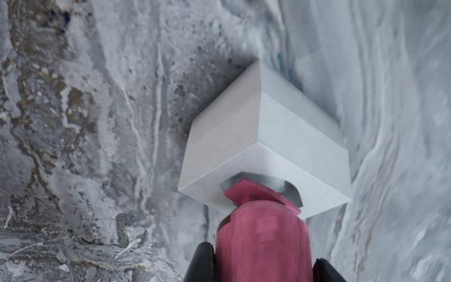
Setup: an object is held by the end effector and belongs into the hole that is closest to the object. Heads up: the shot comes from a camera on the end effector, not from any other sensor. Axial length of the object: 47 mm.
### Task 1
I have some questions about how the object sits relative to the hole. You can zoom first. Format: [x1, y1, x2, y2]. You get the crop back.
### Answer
[170, 92, 360, 282]
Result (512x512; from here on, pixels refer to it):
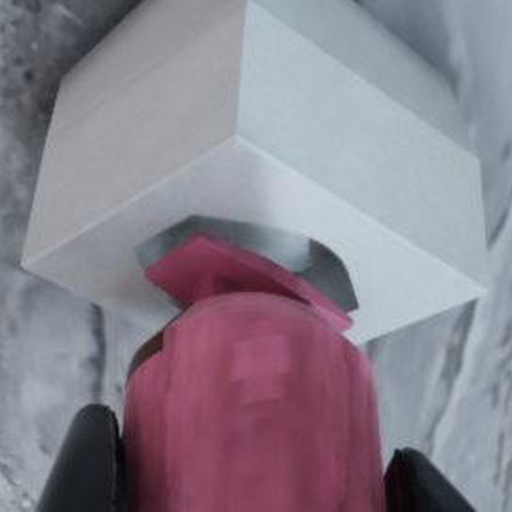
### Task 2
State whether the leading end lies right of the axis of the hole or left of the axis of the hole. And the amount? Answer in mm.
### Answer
Right, 0.5 mm
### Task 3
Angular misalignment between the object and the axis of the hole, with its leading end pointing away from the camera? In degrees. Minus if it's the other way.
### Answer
7
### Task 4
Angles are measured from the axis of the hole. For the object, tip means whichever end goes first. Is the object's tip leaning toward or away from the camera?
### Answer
It's leaning away from the camera.
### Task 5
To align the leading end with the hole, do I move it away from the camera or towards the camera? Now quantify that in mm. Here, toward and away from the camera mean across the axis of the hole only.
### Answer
Away, 0.2 mm
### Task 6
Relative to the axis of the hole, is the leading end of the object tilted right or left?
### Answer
Left
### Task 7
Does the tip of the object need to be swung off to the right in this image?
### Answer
Yes.
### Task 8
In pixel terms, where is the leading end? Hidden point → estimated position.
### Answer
(250,288)
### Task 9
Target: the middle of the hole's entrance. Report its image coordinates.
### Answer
(247,278)
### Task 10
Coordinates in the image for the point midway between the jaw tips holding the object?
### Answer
(243,469)
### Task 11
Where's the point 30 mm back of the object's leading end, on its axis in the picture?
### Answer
(249,480)
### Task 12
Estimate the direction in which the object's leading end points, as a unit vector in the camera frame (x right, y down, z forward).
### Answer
[0.07, -0.71, 0.71]
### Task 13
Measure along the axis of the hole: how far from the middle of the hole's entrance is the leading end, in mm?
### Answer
1.6 mm
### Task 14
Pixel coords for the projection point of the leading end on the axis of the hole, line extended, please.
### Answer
(247,288)
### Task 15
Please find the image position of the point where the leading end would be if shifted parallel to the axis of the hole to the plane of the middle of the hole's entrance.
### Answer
(251,278)
